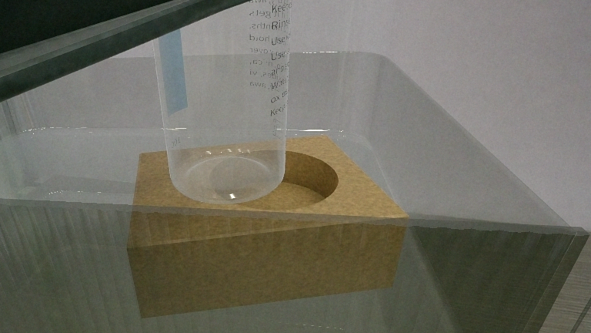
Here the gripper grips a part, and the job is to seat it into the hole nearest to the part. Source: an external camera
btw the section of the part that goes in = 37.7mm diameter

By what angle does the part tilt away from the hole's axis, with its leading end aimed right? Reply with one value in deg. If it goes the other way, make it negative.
0

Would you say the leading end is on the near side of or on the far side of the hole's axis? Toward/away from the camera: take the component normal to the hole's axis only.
near side

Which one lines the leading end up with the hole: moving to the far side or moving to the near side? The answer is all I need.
far side

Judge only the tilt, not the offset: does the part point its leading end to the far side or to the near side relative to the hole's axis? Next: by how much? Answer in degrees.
1° to the far side

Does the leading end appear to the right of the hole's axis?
no

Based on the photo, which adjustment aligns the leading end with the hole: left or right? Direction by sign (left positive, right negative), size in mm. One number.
-15.1

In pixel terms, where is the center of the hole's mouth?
(272, 175)

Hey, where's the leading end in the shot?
(227, 177)

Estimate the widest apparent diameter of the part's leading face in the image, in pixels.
110

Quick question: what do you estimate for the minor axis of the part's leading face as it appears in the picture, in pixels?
54

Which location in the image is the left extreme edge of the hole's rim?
(209, 176)

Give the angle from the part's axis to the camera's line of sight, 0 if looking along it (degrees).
61

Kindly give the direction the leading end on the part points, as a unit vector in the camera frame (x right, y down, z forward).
[0.06, 0.86, 0.50]

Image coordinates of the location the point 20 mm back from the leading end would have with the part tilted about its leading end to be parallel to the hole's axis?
(224, 119)

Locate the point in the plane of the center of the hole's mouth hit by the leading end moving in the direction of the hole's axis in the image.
(227, 182)

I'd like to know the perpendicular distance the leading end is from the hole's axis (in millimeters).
15.6
